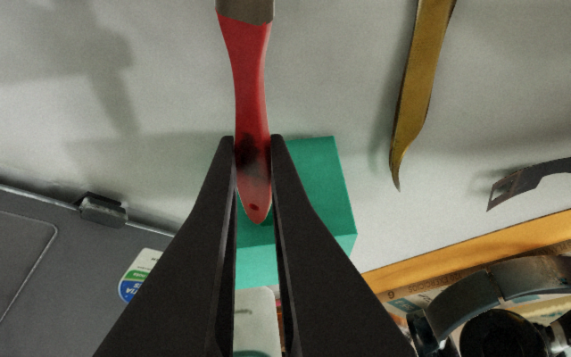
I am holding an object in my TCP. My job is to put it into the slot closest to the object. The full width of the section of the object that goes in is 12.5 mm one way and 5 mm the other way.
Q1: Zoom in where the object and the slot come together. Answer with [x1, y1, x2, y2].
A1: [180, 130, 300, 250]
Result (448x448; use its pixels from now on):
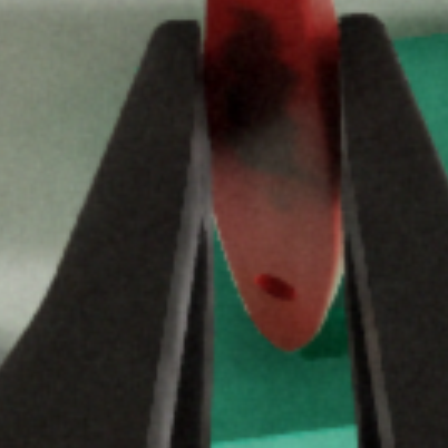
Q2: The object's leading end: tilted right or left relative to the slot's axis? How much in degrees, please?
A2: left, 1°
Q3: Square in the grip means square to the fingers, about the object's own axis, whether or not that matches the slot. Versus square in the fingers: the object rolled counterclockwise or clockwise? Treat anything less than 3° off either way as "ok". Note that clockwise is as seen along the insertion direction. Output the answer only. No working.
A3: clockwise
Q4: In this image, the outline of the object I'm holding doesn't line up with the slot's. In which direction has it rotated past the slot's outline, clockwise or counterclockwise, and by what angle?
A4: Clockwise, 29°.
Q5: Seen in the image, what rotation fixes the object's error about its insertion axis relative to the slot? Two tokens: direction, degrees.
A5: anticlockwise 29
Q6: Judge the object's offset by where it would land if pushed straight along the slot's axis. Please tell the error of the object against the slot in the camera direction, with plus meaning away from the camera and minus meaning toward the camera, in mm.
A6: -0.9 mm
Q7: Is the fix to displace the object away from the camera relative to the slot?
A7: Yes
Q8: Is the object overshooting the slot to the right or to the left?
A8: left
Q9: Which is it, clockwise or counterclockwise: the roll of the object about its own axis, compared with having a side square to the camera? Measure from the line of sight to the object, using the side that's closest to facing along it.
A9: clockwise
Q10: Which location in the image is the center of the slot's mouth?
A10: (358, 329)
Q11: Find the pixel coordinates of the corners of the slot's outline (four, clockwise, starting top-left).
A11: (292, 313), (416, 298), (424, 346), (298, 361)
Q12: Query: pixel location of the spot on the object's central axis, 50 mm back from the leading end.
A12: (271, 48)
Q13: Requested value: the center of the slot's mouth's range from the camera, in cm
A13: 17.7 cm
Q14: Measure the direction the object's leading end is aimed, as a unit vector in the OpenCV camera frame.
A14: [-0.02, 0.51, 0.86]
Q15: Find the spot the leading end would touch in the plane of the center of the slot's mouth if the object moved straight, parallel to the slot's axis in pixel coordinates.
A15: (291, 341)
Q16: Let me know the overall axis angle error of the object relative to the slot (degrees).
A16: 1°
